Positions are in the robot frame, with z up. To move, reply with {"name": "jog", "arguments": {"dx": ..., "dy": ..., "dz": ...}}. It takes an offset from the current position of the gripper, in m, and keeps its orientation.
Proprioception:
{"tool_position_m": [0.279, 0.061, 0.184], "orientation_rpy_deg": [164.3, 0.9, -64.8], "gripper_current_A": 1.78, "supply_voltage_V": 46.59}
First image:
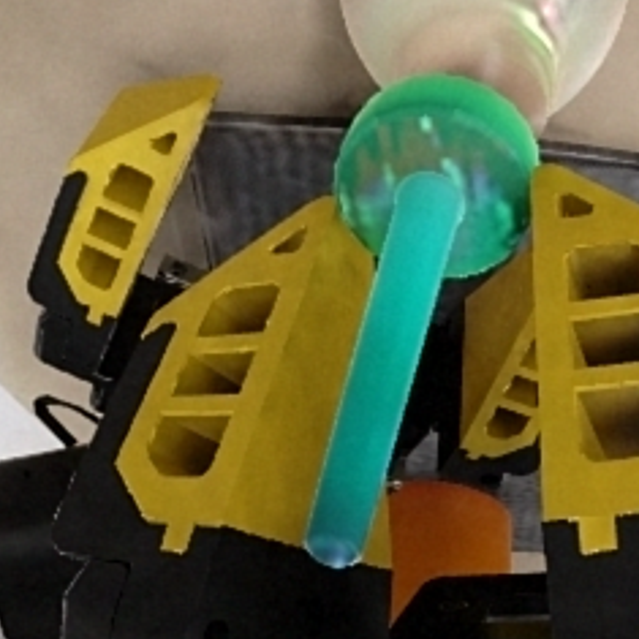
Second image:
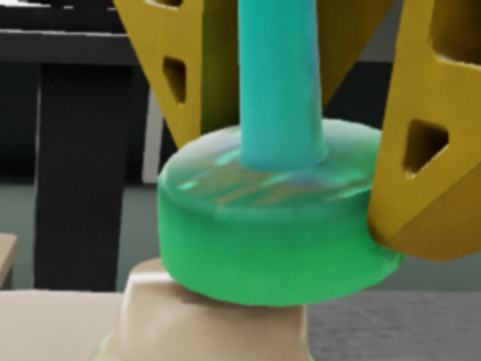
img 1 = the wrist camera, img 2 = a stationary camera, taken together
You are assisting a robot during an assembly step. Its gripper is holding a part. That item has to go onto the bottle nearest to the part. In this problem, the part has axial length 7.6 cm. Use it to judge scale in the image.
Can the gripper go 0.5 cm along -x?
{"name": "jog", "arguments": {"dx": -0.005, "dy": 0.000, "dz": 0.000}}

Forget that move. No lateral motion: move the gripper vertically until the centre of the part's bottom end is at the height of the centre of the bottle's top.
{"name": "jog", "arguments": {"dx": 0.000, "dy": 0.000, "dz": -0.006}}
